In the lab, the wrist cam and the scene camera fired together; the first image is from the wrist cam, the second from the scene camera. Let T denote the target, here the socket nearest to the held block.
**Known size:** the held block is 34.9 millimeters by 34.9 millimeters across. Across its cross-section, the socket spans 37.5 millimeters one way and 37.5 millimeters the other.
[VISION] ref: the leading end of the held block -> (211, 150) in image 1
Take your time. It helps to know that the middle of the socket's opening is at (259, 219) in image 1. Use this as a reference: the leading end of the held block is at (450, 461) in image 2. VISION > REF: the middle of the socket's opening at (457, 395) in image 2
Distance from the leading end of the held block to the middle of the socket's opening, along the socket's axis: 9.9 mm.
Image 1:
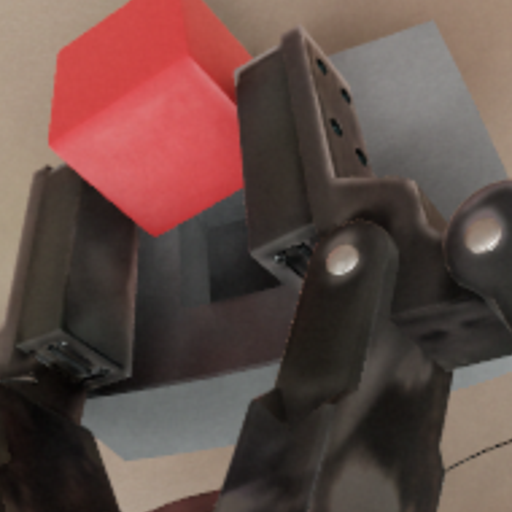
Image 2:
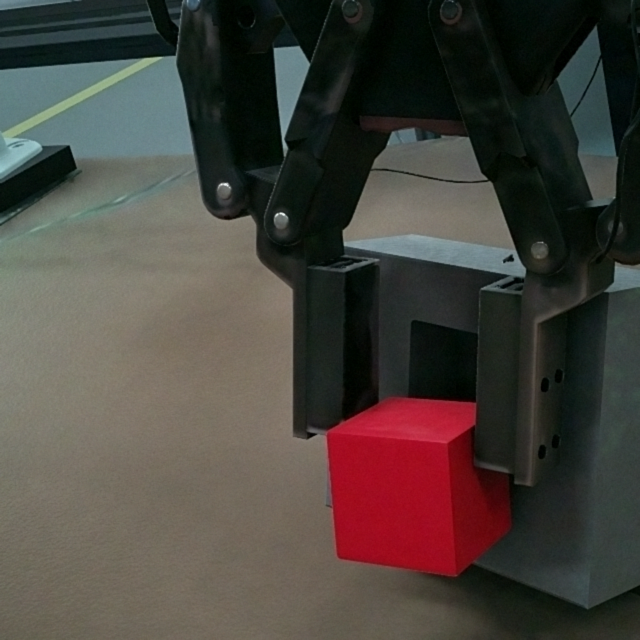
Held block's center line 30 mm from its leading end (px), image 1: (128, 67)
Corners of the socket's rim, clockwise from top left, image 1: (177, 180), (327, 136), (358, 264), (181, 309)
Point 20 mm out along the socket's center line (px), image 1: (231, 163)
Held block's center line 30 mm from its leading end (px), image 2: (398, 497)
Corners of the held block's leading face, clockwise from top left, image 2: (388, 395), (506, 403), (513, 529), (397, 515)
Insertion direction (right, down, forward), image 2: [0.74, -0.12, 0.67]
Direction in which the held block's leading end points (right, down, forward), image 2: [0.52, -0.21, 0.83]
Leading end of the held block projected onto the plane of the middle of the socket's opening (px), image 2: (474, 454)
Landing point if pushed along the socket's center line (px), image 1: (225, 177)

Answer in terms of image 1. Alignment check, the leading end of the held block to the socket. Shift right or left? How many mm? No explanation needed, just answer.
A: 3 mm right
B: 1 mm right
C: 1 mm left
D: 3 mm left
A

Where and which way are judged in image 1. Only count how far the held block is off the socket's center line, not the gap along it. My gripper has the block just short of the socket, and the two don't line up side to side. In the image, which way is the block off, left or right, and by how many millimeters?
Left, 3 mm

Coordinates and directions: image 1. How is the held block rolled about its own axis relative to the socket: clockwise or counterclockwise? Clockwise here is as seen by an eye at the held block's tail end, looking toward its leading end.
Counterclockwise

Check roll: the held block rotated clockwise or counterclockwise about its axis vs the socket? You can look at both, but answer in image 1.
Counterclockwise

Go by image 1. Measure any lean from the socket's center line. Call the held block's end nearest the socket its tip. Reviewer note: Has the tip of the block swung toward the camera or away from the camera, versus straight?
The tip has swung 7° toward the camera.

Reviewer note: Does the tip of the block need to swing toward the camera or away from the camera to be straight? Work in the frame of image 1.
The tip needs to swing 7° away from the camera.

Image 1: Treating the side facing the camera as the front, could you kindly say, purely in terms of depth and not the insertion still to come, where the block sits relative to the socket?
Behind it

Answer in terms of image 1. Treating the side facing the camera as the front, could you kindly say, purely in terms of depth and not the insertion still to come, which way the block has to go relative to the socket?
Toward the front

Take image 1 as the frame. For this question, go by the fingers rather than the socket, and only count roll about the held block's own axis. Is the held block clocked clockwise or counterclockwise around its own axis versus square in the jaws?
Counterclockwise
